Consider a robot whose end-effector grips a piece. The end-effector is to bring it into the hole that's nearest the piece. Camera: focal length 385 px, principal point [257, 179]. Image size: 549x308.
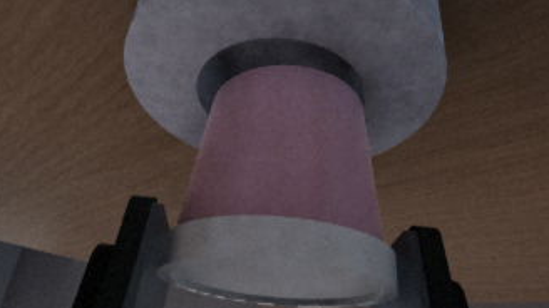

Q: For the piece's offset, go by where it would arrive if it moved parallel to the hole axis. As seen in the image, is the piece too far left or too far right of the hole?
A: Too far right
